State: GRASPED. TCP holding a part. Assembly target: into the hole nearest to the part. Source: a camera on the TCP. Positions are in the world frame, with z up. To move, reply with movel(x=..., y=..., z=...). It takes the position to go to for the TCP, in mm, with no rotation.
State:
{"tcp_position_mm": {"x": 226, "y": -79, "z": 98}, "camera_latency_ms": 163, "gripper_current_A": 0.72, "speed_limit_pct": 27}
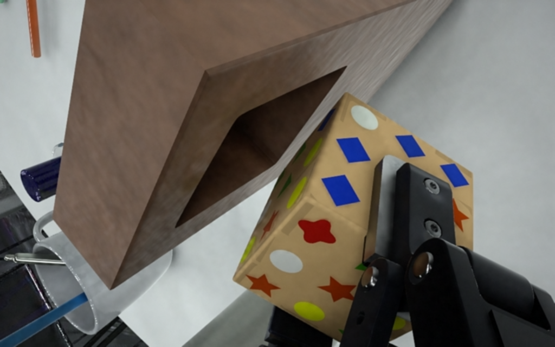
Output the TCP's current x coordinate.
226 mm
